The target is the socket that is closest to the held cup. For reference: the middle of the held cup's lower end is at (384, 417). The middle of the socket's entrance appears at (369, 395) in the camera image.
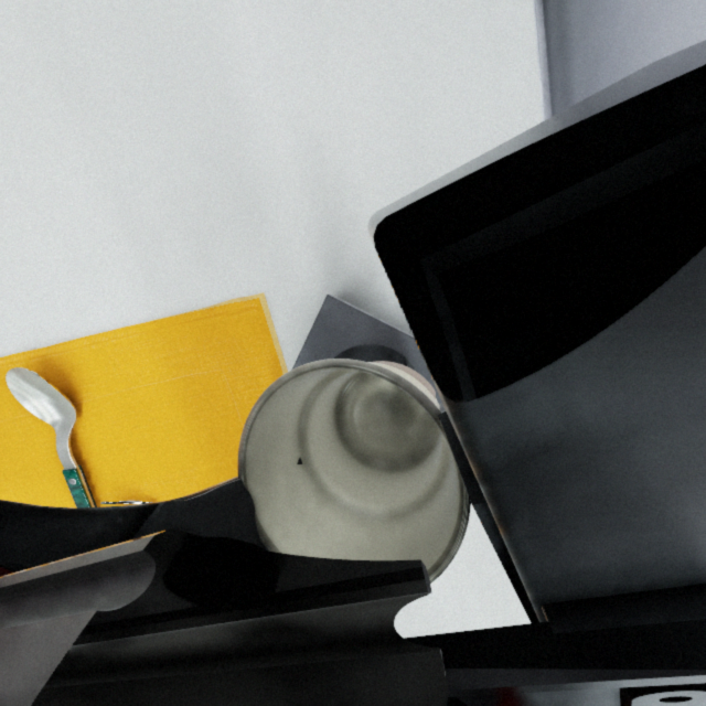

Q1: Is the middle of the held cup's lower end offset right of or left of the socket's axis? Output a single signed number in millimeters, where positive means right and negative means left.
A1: 6.6

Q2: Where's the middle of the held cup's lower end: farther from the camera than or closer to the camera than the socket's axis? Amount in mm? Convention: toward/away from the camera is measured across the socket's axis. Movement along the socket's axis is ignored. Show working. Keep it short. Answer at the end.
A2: Leading end at (384, 417), socket at (369, 395)
Gap along the axis ≈ 23.4 mm
Pushed straight in, it lands at (381, 403)
Its miss has a component of 9.8 px farther from the camera
Scale that way ≈ 1.37 px/mm
Offset = 9.8 / 1.37 = 7.2 mm
Answer: Farther, 7.2 mm

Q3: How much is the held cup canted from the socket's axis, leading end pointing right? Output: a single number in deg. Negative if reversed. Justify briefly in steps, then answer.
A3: Leading end at (384, 417)
50 mm back along its center line: (365, 445)
If it were straight, that would be at (397, 465)
The difference has a component of 27.5 px left
At about 2.29 px/mm, that's 27.5 / 2.29 = 12.0 mm
Its rear end leans asin(12.0 / 50) = 14° that way, so its leading end points right
Answer: 14

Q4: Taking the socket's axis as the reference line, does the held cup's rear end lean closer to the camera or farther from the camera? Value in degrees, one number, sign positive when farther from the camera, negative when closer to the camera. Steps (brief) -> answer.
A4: Leading end at (384, 417)
50 mm back along its center line: (365, 445)
If it were straight, that would be at (397, 465)
The difference has a component of 22.9 px closer to the camera
At about 2.09 px/mm, that's 22.9 / 2.09 = 11.0 mm
Its rear end leans asin(11.0 / 50) = 13° that way, so its leading end points farther from the camera
Answer: -13
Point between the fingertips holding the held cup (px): (363, 427)
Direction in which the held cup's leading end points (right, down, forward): [0.28, -0.02, 0.96]
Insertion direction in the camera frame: [0.00, -0.19, 0.98]
